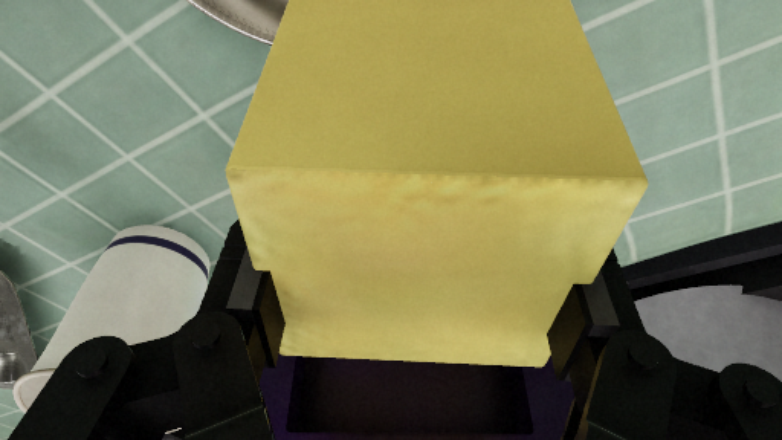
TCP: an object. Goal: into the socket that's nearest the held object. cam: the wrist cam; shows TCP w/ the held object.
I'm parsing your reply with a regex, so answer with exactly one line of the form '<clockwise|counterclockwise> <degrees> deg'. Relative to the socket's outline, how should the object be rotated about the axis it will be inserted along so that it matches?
counterclockwise 2 deg
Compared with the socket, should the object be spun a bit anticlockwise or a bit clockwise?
anticlockwise
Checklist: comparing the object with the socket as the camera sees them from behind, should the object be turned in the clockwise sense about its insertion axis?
No
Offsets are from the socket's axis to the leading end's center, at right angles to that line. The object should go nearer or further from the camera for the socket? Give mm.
Nearer, 9 mm.
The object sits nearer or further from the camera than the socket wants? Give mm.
Further, 9 mm.
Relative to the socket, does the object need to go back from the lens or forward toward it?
Forward toward the lens, 9 mm.
